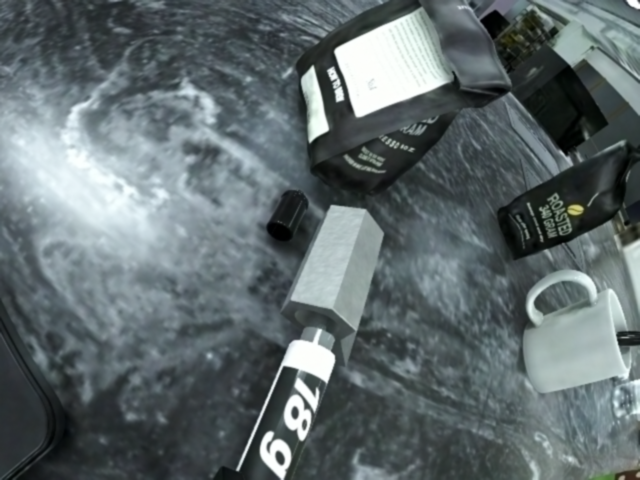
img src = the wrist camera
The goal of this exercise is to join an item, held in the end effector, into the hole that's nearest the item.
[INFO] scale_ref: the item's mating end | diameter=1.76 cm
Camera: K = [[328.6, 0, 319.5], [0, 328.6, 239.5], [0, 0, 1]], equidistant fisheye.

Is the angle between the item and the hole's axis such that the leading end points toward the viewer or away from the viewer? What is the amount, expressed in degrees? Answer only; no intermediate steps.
0°

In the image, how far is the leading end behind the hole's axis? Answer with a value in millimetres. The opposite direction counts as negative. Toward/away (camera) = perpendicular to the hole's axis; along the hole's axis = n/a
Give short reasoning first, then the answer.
Leading end at (322, 324), hole at (316, 322)
Gap along the axis ≈ 1.9 mm
Pushed straight in, it lands at (324, 320)
Its miss has a component of 4.3 px toward the viewer
Scale that way ≈ 1.02 px/mm
Offset = 4.3 / 1.02 = 4.2 mm
Answer: -4.2

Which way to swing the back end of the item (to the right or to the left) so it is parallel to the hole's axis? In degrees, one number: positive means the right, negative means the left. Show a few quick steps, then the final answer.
Leading end at (322, 324)
50 mm back along its center line: (274, 450)
If it were straight, that would be at (275, 450)
The difference has a component of 1.4 px to the left
At about 3.05 px/mm, that's 1.4 / 3.05 = 0.5 mm
Its back end leans asin(0.5 / 50) = 1° that way, so its leading end points to the right
Answer: 1

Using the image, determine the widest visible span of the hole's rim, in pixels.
47 px

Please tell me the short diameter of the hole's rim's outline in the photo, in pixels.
18 px

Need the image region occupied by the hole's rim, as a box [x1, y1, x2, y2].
[294, 309, 339, 333]

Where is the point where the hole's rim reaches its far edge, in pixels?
(313, 330)

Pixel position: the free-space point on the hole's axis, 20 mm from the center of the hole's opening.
(299, 368)

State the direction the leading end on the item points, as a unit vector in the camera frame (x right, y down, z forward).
[0.32, -0.73, 0.60]

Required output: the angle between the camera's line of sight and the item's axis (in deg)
67°
